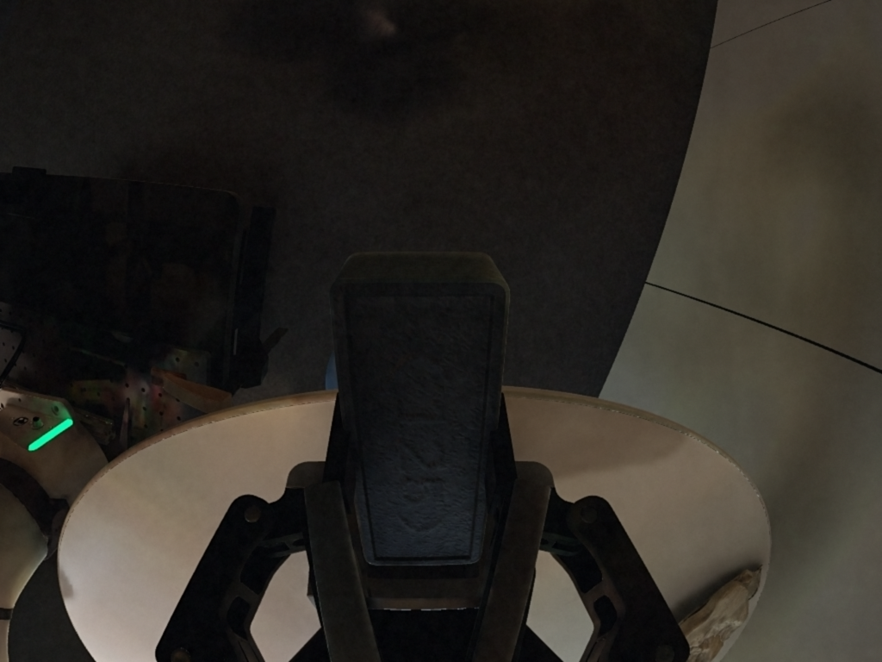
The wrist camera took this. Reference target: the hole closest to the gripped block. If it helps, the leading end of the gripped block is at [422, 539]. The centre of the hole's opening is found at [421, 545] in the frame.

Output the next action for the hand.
Swing the gripped block's rear end 8 deg to the right and 15 deg nearer to the camera, pivoting on its leading end. Then push it straight in.
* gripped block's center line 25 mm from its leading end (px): [421, 504]
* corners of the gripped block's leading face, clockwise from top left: [373, 514], [469, 513], [476, 564], [369, 566]
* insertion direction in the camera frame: [-0.11, 0.76, 0.64]
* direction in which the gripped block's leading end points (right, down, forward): [-0.02, 0.91, 0.42]
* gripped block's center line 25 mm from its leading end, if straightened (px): [426, 518]
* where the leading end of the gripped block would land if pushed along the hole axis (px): [421, 545]
